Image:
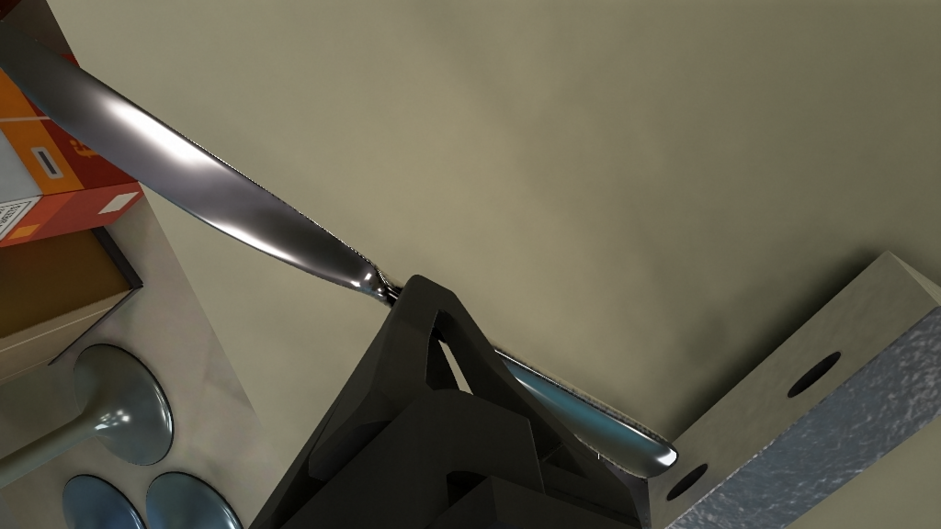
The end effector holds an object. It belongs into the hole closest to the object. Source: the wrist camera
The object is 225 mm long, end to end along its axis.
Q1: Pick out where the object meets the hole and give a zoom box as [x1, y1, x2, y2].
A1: [460, 249, 740, 529]
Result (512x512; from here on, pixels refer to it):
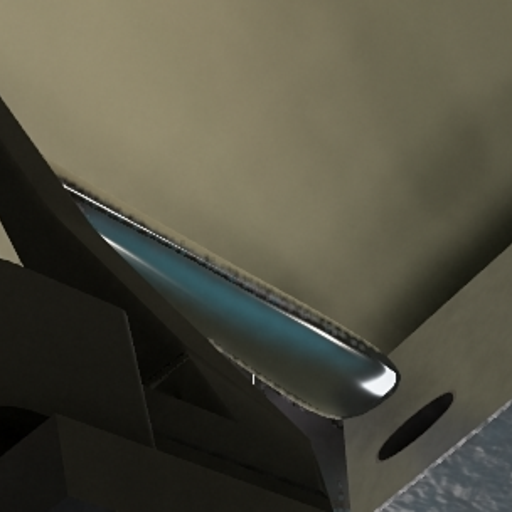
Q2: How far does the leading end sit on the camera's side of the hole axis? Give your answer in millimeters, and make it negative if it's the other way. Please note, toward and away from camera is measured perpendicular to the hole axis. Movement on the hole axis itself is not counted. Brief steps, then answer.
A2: Leading end at [377, 402], hole at [414, 427]
Gap along the axis ≈ 5.3 mm
Pushed straight in, it lands at [401, 417]
Its miss has a component of 16.8 px away from the camera
Scale that way ≈ 3.03 px/mm
Offset = 16.8 / 3.03 = 5.5 mm
=> -5.5
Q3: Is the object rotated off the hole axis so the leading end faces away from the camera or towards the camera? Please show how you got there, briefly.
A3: If it were straight, the object would be seen about 62° from end-on
It's seen about 50° from end-on
Its tail end leans 62 - 50 = 12° towards the camera, so its leading end points away from the camera
=> away
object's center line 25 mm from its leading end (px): [277, 338]
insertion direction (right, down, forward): [0.83, 0.54, 0.09]
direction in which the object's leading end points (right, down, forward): [0.79, 0.54, 0.30]
